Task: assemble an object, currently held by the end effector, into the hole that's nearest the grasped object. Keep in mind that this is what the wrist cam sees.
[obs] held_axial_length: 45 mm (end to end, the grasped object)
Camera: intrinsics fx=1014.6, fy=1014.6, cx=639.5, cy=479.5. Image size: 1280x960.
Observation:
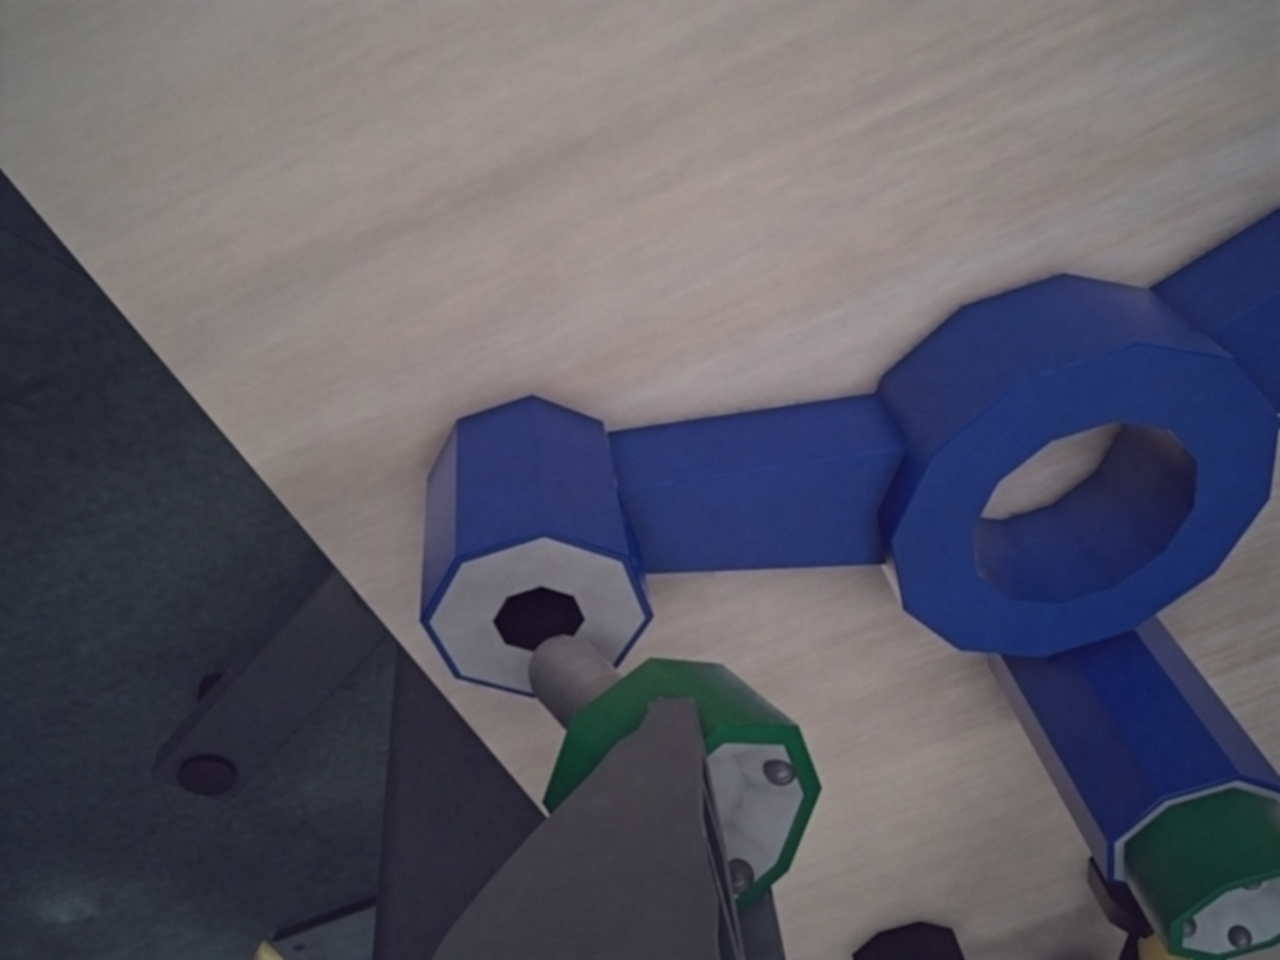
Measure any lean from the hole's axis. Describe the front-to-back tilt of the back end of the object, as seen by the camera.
Leaning toward the camera

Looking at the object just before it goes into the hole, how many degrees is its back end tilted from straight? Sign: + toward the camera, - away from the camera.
+13.4°

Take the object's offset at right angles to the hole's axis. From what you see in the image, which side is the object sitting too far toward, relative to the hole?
The right

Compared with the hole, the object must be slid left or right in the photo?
Left

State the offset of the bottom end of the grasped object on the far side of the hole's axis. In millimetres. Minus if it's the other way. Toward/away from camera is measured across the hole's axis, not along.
-1.1

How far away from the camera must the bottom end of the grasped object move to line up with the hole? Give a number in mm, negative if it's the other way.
1.1

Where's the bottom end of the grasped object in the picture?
(555, 662)

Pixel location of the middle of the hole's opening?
(538, 620)

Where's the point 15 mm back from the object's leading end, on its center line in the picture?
(601, 710)

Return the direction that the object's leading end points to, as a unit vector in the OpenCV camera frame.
[-0.52, -0.33, 0.79]

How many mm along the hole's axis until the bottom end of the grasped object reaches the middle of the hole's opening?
10.8 mm

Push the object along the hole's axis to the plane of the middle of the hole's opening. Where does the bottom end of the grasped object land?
(550, 614)

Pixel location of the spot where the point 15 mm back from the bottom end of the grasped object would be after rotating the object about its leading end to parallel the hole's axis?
(562, 738)

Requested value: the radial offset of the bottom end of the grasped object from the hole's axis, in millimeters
2.3
